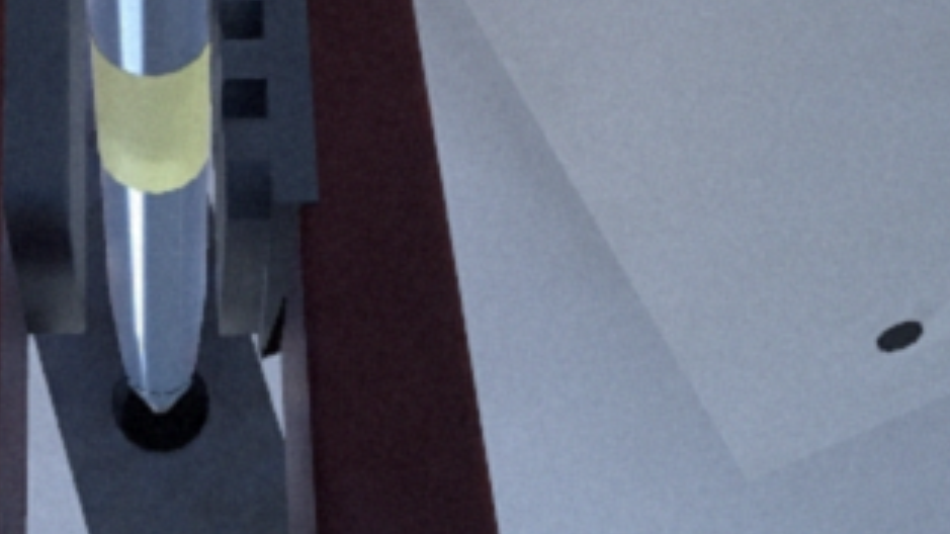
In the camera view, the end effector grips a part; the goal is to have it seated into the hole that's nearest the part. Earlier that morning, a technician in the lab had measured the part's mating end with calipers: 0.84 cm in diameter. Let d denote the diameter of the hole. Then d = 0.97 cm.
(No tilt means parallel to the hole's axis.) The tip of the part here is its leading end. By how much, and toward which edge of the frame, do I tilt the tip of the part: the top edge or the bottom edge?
20° toward the top edge
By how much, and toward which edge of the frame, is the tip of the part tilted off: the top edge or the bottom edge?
20° toward the bottom edge
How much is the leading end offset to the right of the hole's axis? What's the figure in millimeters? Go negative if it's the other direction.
0
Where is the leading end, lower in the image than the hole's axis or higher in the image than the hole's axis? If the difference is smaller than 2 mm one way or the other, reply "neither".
neither
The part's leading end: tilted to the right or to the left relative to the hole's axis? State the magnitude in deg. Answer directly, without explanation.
0°
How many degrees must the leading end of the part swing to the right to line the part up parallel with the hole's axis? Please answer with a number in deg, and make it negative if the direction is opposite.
0
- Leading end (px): (160, 402)
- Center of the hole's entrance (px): (160, 402)
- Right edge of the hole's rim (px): (209, 402)
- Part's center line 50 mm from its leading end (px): (153, 152)
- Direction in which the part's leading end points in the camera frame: [0.05, 0.56, 0.82]
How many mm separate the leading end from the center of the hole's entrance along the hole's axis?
Unclear from nearly end-on: probably 0 to 6 mm. A look from the side would settle it.
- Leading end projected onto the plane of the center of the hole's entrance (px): (160, 403)
